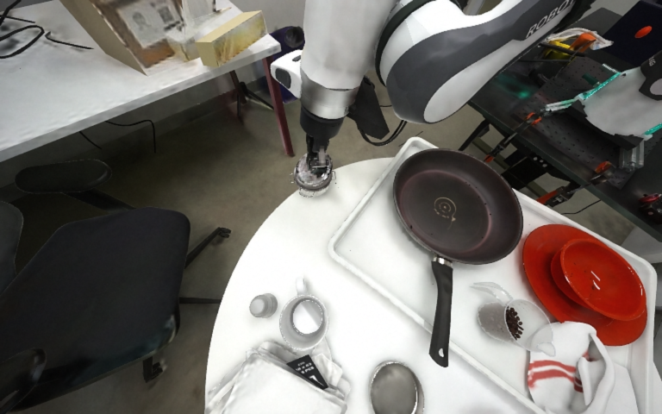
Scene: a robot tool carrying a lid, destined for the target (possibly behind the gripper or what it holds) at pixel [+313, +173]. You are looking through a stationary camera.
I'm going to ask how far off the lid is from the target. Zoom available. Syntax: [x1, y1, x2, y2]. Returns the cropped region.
[270, 120, 370, 220]
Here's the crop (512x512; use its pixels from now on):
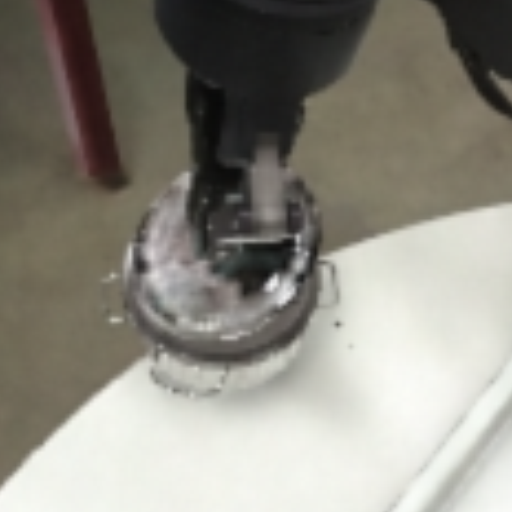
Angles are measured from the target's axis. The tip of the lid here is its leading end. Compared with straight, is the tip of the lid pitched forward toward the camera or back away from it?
The tip is pitched back away from the camera.
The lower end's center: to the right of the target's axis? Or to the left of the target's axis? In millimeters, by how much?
1.8 mm right
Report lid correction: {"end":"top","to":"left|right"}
{"end":"top","to":"right"}
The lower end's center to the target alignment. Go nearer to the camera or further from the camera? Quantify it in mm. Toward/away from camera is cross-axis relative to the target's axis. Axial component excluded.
Unclear from this view: probably between 1.0 mm nearer and 11.0 mm further. I'd look again from closer, or from another side.
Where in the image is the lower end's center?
[223, 246]
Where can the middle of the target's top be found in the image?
[221, 274]
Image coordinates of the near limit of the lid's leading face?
[231, 338]
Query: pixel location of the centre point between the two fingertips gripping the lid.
[210, 234]
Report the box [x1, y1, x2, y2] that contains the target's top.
[120, 193, 322, 361]
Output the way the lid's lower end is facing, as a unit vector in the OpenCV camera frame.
[0.30, 0.30, 0.90]
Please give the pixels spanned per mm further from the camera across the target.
1.7
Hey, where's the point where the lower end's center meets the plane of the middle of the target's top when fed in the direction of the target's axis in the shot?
[225, 280]
